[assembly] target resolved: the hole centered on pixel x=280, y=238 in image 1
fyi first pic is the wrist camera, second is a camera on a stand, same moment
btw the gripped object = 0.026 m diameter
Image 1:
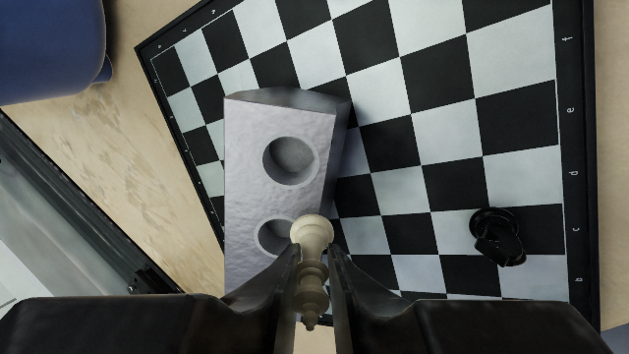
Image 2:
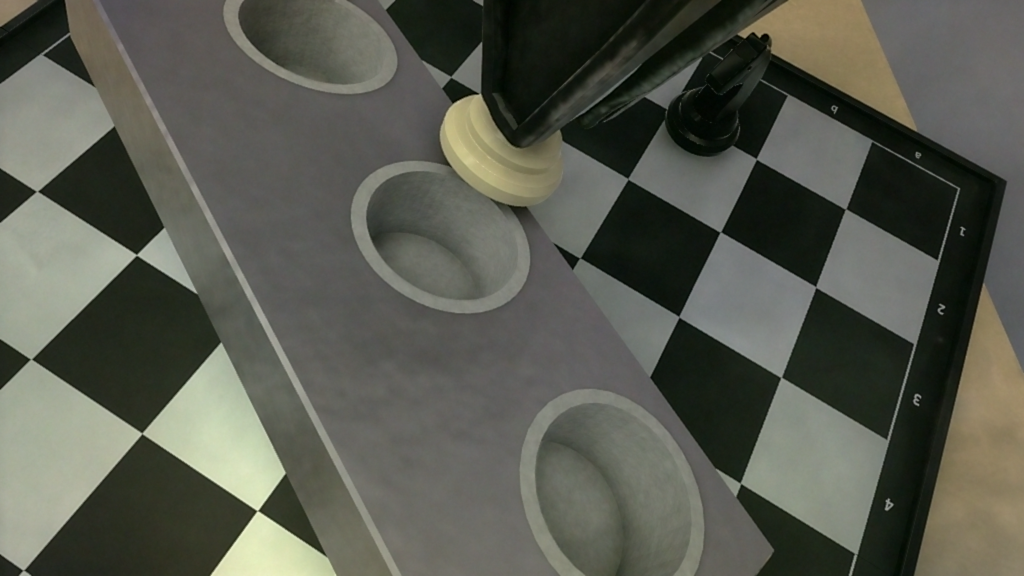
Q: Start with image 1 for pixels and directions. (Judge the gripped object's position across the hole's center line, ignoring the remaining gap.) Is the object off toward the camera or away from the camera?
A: toward the camera

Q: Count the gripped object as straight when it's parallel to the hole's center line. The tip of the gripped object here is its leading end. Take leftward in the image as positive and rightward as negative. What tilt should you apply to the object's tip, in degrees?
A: -2.0°

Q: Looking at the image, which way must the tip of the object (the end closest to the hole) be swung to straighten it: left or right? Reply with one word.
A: right

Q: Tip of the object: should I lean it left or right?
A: Right.

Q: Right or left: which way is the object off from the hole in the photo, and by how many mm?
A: Right, 18.5 mm

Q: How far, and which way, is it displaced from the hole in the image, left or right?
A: 18.5 mm right

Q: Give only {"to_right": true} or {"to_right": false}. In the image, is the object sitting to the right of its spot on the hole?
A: {"to_right": true}
